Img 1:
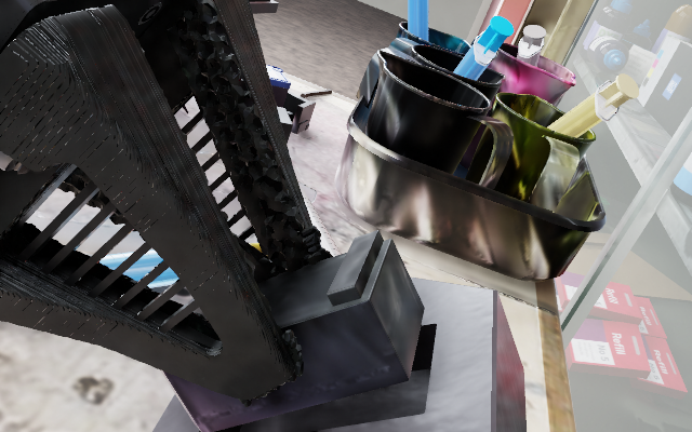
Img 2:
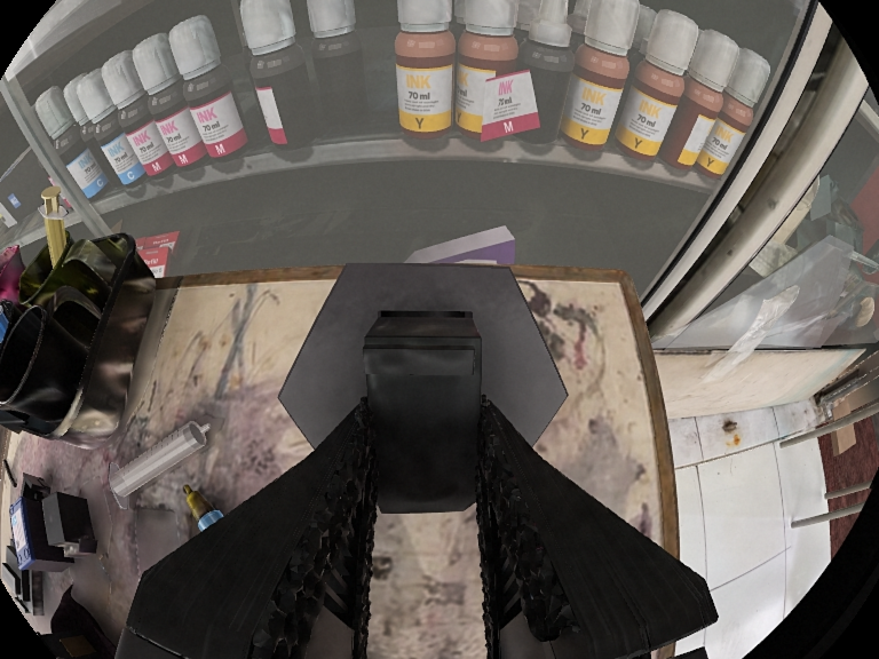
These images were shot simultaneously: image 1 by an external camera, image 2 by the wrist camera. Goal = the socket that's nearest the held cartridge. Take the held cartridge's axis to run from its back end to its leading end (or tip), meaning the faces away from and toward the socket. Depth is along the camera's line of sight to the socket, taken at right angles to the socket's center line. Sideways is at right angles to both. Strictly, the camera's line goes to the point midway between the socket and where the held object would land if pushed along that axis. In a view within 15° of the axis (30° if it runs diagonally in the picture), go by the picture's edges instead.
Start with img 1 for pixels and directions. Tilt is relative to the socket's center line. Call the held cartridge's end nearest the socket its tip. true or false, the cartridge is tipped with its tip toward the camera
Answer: true
